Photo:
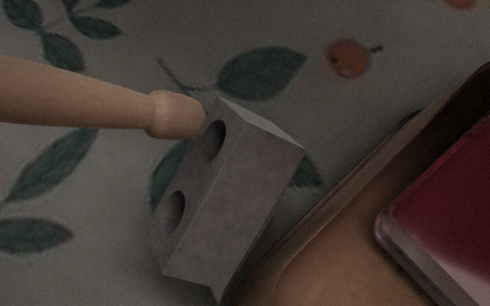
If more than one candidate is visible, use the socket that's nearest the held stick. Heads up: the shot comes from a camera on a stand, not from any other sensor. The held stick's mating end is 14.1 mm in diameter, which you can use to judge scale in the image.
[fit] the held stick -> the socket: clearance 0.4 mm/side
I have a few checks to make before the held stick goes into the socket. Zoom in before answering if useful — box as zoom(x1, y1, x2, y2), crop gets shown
zoom(50, 0, 340, 290)
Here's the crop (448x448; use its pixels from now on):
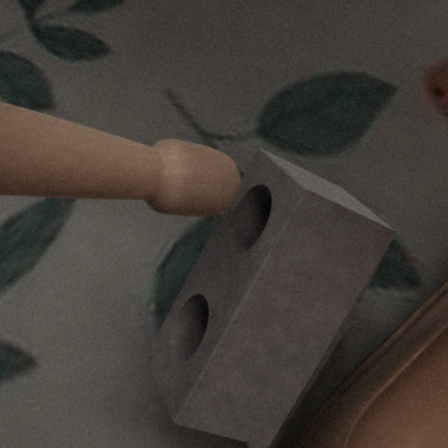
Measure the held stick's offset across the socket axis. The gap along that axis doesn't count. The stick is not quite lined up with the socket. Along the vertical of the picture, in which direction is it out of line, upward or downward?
Upward
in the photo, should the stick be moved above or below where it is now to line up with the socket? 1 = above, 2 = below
2
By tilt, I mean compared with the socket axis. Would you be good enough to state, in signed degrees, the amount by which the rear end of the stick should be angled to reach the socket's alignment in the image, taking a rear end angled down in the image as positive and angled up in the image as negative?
-12°
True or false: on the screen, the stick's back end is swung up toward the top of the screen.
False
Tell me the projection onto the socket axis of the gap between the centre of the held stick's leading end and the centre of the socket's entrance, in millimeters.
5.6
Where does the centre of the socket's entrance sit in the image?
(249, 218)
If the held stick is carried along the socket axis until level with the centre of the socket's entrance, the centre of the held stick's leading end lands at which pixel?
(259, 197)
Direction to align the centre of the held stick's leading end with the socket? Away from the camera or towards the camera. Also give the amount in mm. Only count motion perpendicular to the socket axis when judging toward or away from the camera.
0.4 mm away
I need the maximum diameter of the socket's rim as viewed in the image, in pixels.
74
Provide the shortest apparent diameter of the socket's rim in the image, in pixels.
34
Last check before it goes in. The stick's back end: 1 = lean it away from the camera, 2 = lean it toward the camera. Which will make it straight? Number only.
1
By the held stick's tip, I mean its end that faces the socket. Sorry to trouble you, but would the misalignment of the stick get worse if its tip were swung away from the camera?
Yes
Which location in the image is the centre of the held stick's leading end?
(236, 187)
